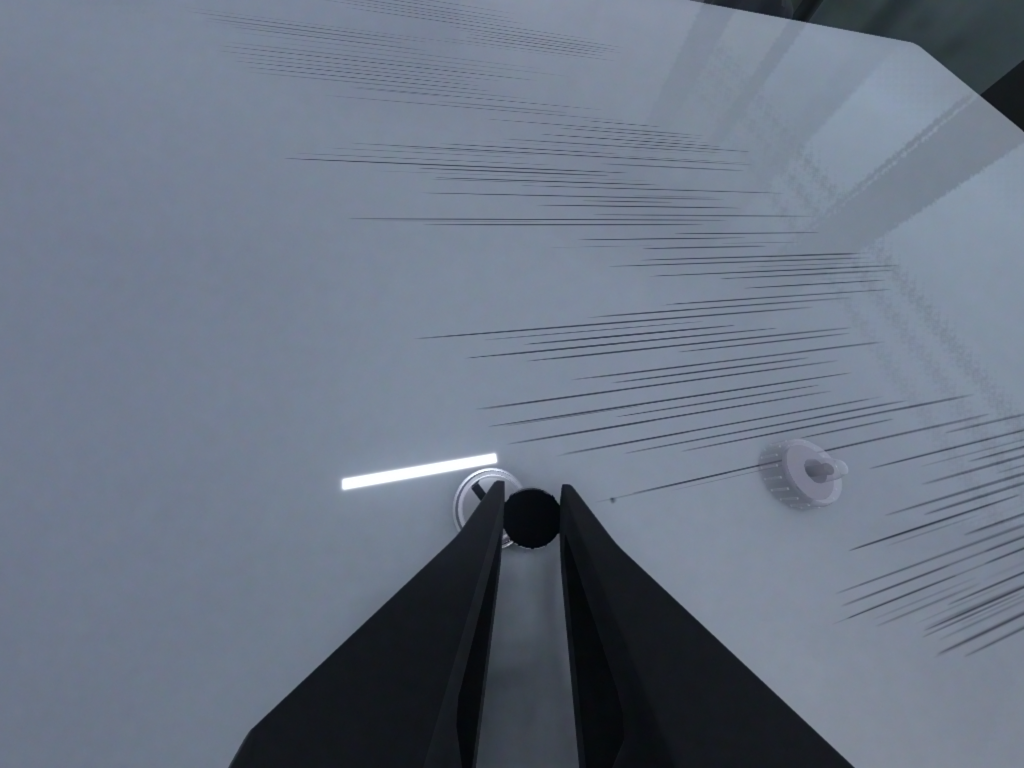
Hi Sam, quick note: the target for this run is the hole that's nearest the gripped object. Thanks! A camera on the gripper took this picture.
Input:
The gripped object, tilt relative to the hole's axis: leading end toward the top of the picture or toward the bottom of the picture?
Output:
Up

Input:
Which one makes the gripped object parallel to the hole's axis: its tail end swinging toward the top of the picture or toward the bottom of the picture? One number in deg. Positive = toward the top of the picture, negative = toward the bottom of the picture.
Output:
22

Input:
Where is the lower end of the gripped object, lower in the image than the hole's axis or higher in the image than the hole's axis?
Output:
Lower

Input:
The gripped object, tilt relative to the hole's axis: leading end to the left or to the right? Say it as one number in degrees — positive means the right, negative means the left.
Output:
11

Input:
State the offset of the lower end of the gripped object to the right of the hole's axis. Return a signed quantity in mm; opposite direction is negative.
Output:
11.7

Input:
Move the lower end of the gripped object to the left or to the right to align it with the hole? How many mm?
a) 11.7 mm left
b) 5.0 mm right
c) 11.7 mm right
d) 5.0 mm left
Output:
a
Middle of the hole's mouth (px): (493, 506)
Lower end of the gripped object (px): (531, 515)
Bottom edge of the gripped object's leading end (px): (532, 545)
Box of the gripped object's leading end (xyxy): [502, 485, 561, 544]
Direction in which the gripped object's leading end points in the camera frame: [0.04, 0.03, 1.00]
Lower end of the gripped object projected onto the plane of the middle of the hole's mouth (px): (524, 515)
